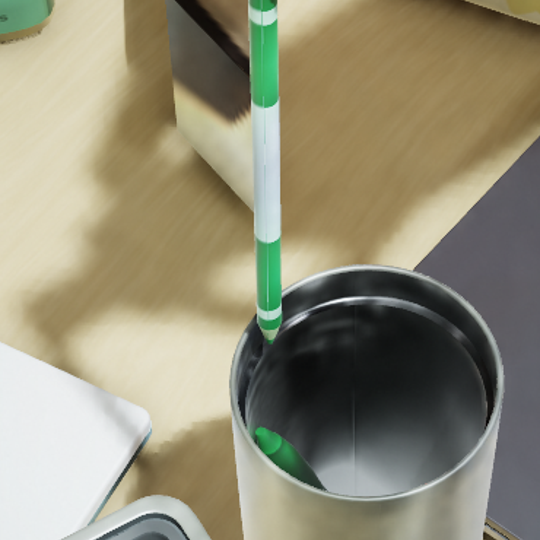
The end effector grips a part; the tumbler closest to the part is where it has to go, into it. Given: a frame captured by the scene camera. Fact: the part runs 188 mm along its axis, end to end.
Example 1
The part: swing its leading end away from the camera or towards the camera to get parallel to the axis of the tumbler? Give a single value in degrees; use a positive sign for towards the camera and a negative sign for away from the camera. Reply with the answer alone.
0
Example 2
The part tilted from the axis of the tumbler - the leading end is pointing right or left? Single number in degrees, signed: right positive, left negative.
-1
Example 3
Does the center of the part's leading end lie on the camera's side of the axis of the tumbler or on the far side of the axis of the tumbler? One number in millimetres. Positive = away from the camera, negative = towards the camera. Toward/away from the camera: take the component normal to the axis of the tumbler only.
13.6
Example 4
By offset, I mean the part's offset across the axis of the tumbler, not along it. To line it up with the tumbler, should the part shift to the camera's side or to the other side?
the camera's side
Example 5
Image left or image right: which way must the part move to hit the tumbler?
Image right
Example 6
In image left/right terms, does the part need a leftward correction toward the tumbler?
No
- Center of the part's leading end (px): (269, 342)
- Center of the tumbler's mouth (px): (366, 379)
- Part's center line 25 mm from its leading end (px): (269, 294)
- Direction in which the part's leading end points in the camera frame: [-0.05, 0.56, 0.83]
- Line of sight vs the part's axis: 32 degrees
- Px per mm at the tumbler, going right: 3.5
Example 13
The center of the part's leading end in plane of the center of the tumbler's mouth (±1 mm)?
Yes
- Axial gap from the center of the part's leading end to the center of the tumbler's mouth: 0.2 mm
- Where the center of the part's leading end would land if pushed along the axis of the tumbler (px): (269, 342)
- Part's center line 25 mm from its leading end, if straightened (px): (267, 295)
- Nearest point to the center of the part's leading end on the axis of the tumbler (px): (366, 379)
